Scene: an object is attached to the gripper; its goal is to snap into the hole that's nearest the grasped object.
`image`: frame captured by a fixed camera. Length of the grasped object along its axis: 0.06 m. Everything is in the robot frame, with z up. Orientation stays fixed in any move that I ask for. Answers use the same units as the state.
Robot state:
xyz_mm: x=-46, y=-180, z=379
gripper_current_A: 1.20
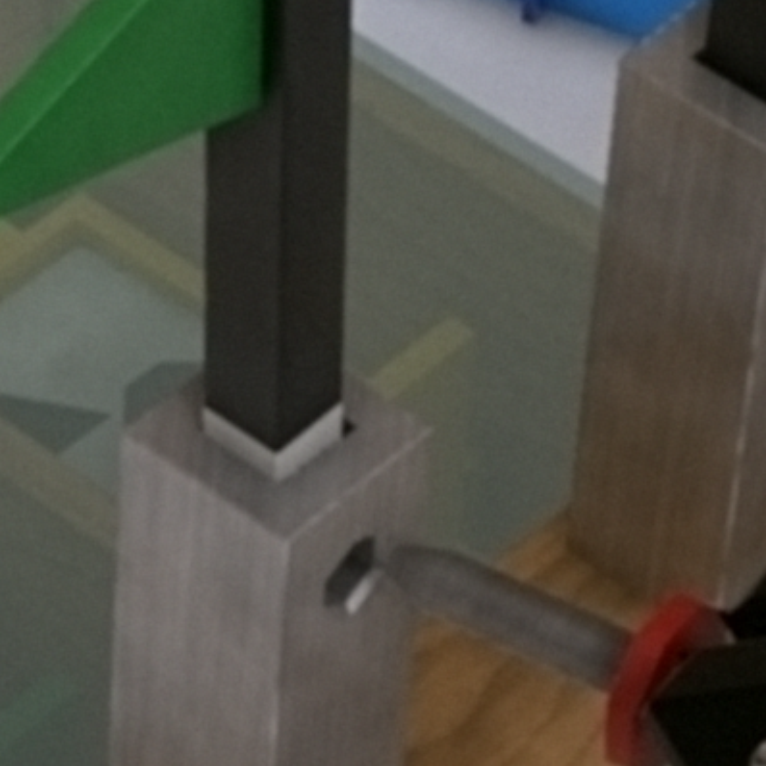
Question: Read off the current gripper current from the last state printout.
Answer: 1.20 A
